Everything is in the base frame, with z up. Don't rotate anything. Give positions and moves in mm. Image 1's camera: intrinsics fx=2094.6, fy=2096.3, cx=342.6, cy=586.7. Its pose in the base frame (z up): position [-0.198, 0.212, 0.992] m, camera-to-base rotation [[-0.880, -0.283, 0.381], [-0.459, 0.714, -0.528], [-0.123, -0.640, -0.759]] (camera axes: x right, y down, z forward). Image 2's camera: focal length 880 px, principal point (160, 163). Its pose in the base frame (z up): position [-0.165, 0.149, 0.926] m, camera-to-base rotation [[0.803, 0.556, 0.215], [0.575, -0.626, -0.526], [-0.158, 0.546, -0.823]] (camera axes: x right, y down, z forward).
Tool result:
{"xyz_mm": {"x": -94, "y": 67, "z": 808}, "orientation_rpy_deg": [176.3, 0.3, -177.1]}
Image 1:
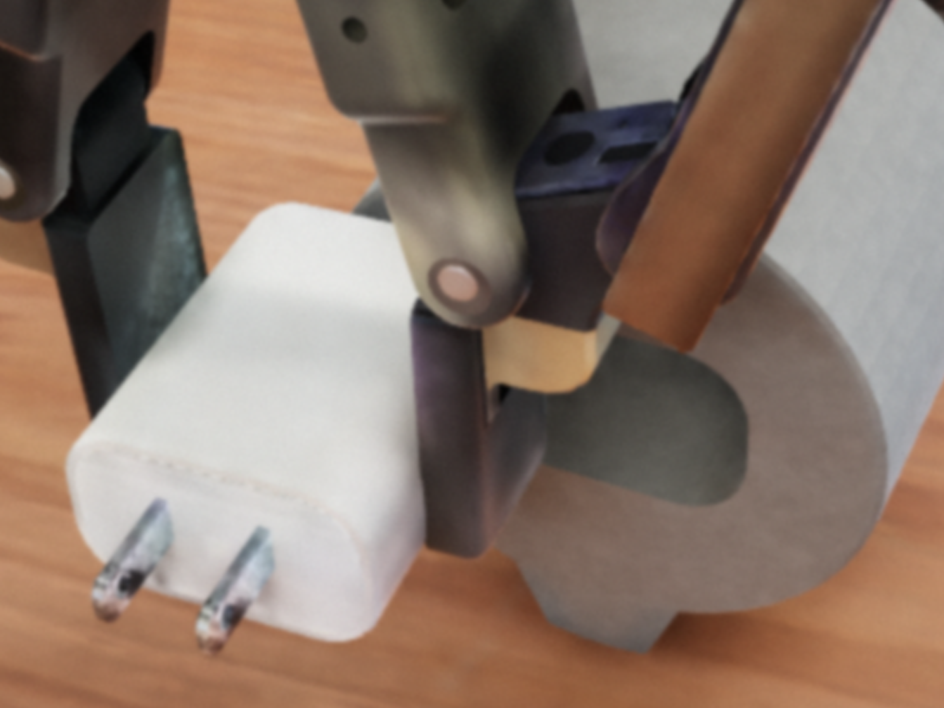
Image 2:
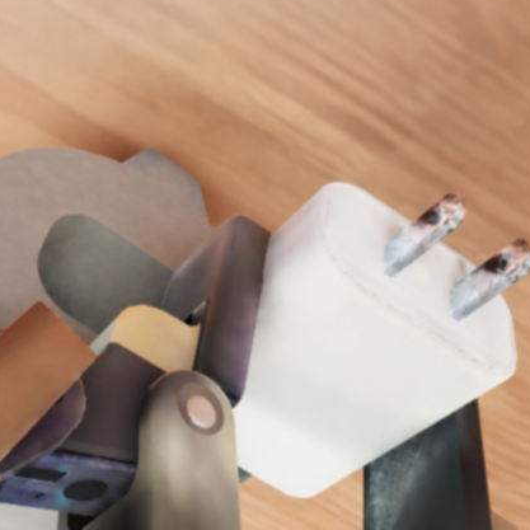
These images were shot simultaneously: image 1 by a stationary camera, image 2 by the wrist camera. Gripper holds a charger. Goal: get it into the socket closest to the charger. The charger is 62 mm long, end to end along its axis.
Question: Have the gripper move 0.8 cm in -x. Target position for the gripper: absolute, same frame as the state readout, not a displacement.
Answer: {"x": -102, "y": 67, "z": 808}
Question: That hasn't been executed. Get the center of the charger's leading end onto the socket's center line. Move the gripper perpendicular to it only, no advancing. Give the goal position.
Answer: {"x": -119, "y": 67, "z": 795}
